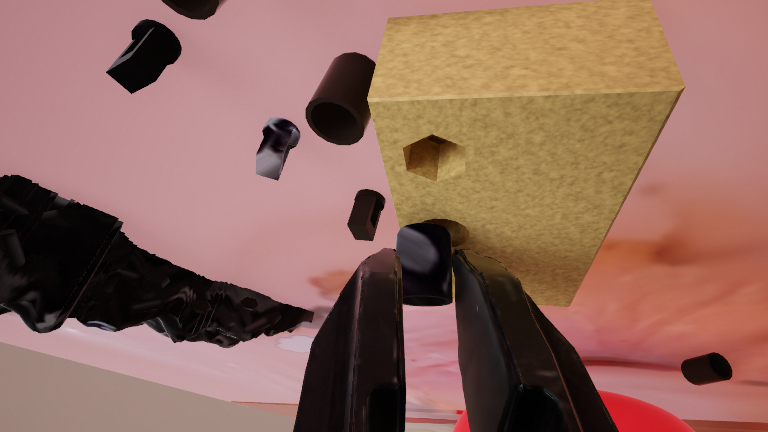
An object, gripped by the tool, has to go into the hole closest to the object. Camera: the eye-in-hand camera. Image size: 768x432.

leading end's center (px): (423, 226)
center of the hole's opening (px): (441, 234)
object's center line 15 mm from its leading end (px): (423, 281)
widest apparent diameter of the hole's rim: 56 px
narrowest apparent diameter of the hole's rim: 29 px
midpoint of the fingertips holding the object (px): (422, 253)
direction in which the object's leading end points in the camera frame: [0.04, -0.92, 0.38]
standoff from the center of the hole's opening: 0.1 cm
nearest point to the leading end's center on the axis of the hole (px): (441, 238)
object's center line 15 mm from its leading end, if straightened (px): (417, 277)
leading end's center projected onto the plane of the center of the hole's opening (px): (424, 222)
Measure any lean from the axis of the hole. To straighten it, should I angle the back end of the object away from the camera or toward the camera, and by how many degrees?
Toward the camera, 12 degrees
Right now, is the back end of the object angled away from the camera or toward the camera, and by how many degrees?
Away from the camera, 12 degrees
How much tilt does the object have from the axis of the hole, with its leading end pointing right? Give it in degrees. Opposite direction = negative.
-5
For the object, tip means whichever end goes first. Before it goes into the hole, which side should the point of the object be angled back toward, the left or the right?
It should be angled back toward the right.
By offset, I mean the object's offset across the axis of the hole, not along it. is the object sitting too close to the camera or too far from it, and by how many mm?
too close to the camera, 5 mm
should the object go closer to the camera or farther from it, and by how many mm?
farther from the camera, 5 mm
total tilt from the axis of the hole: 13°
